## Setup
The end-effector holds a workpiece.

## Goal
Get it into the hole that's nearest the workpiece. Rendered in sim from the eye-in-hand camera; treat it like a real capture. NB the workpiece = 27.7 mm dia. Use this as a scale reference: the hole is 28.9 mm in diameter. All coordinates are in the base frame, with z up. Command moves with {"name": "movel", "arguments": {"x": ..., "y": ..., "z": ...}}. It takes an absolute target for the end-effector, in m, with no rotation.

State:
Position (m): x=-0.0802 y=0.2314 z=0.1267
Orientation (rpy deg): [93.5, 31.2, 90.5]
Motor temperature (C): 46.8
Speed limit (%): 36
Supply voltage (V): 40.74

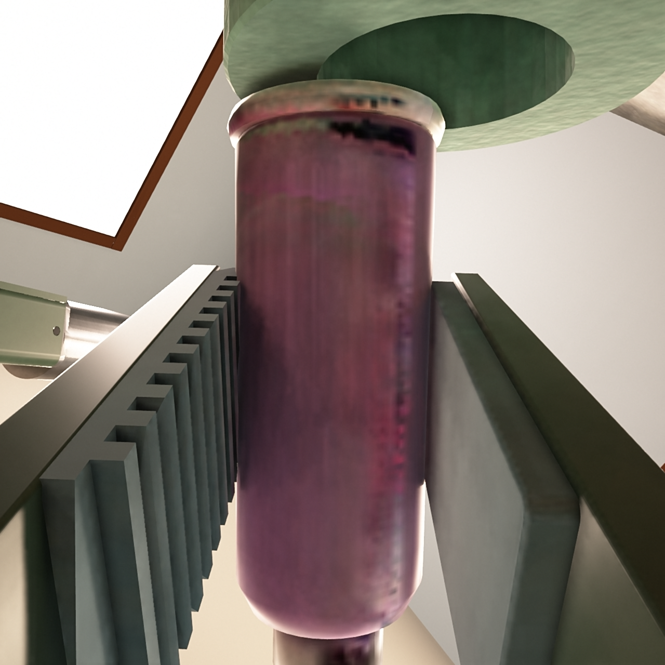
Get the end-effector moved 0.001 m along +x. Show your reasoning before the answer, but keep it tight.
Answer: Now at x=-0.0802 y=0.2314 z=0.1267
Move by x=0.0010 y=0.0000 z=0.0000
x: -0.0802 + 0.0010 = -0.0792
y: 0.2314 + 0.0000 = 0.2314
z: 0.1267 + 0.0000 = 0.1267
=> {"name": "movel", "arguments": {"x": -0.0792, "y": 0.2314, "z": 0.1267}}
